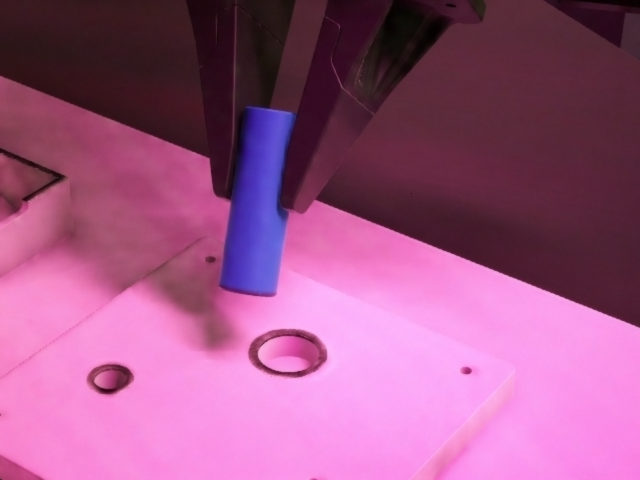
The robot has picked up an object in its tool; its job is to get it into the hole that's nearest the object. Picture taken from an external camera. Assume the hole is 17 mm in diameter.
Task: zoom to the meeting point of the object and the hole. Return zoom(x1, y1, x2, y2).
zoom(60, 100, 440, 480)
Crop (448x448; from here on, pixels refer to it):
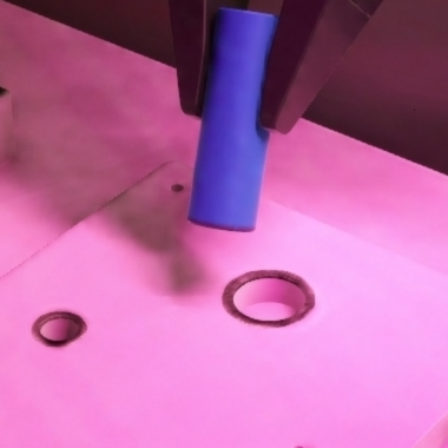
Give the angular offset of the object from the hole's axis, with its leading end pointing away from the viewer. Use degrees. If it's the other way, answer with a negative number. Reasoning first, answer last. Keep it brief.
If it were straight, the object would be seen about 54° from end-on
It's seen about 84° from end-on
Its top leans 84 - 54 = 30° away from the viewer, so its leading end points toward the viewer
So: -30
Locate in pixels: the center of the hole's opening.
(269, 298)
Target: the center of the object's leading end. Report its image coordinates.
(220, 226)
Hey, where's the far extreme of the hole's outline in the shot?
(268, 275)
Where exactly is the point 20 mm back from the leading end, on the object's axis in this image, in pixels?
(233, 140)
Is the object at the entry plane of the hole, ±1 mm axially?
No
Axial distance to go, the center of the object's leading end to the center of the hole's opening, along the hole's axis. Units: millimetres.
20.8 mm
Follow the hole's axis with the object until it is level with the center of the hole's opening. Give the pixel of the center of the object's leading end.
(221, 298)
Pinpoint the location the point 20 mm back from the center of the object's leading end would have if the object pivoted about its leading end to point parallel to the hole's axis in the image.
(219, 153)
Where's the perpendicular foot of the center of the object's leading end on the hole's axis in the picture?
(269, 226)
